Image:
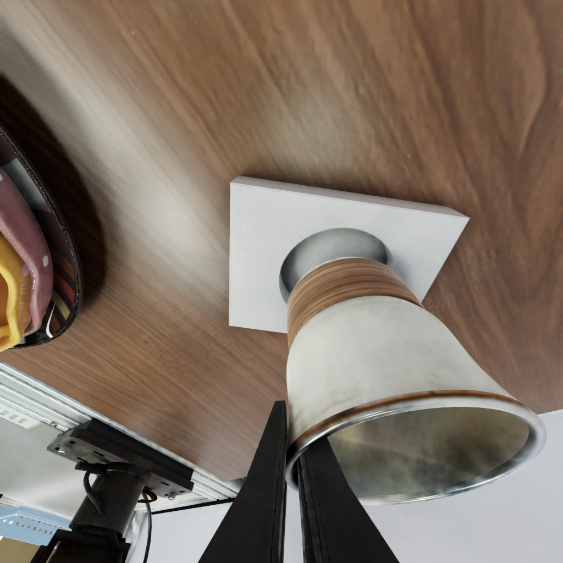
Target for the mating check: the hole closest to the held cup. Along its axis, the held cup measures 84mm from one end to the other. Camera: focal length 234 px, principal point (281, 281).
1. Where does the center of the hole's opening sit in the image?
(335, 283)

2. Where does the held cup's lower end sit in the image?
(341, 302)

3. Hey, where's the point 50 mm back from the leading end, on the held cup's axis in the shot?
(369, 374)

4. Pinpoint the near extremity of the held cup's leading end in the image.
(330, 258)

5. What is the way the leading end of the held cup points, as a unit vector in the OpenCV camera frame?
[-0.03, -0.55, 0.83]

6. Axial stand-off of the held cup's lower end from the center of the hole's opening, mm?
9.0 mm

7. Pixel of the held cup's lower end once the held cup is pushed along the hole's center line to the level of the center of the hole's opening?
(339, 293)

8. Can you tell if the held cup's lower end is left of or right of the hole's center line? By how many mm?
right, 0.5 mm

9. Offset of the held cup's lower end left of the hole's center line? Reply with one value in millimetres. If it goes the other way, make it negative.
-0.5

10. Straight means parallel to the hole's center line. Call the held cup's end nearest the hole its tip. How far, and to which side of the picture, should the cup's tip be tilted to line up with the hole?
4° to the right

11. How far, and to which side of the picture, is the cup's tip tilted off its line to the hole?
4° to the left

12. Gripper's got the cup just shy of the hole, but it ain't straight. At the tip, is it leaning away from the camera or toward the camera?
Toward

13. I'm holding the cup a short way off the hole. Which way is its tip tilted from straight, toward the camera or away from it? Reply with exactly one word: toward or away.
toward

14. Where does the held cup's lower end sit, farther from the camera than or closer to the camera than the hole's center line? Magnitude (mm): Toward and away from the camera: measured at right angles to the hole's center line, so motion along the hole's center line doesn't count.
farther, 9.0 mm

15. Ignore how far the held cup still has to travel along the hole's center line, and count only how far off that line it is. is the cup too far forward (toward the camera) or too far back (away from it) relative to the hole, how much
too far back, 9.0 mm
